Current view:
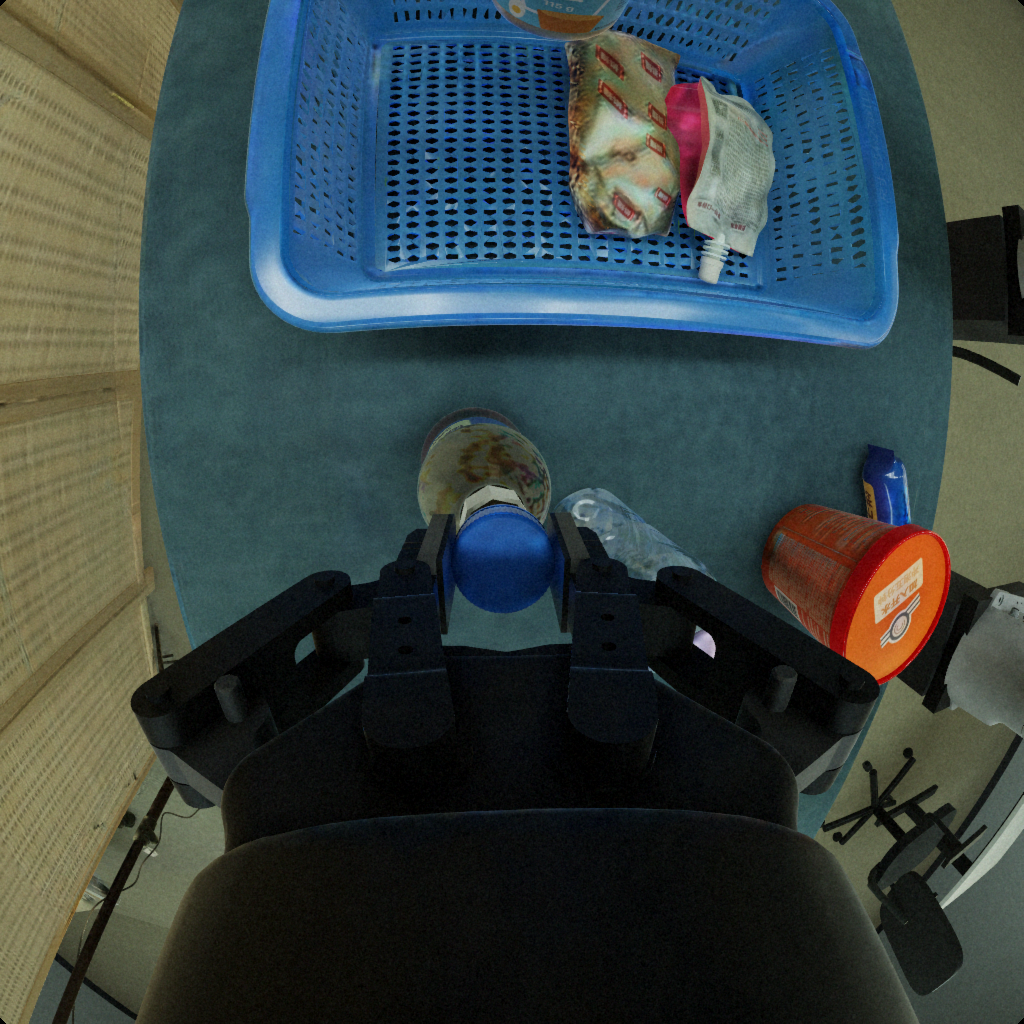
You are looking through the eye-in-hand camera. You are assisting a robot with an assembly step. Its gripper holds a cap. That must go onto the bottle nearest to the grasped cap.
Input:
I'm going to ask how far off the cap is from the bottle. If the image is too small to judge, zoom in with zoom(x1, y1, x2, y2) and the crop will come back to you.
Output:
zoom(400, 450, 600, 650)
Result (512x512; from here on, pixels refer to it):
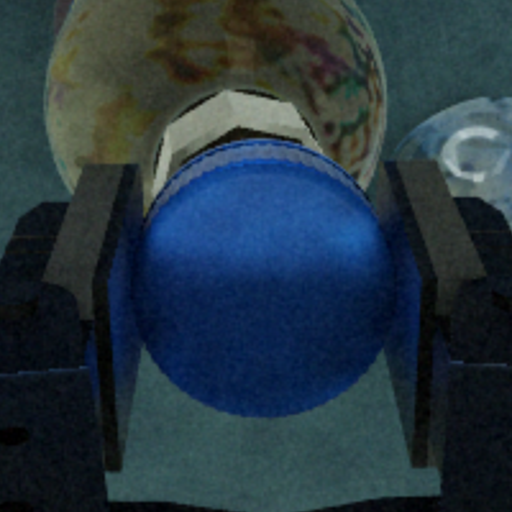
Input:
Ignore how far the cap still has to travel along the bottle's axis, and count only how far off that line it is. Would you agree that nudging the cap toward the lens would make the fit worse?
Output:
No
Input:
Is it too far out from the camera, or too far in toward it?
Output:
Too far out from the camera, 2.7 mm.
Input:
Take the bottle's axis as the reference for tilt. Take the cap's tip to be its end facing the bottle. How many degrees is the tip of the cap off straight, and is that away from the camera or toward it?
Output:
11°, away from the camera
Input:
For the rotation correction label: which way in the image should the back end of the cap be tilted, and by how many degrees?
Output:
Right, 2°
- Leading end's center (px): (261, 262)
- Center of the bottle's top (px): (249, 206)
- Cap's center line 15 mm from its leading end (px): (264, 288)
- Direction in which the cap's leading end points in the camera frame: [-0.04, -0.12, 0.99]
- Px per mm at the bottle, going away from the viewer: 7.1
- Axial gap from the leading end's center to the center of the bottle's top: 13.3 mm
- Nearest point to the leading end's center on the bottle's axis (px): (261, 240)
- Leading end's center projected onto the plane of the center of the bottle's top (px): (249, 227)
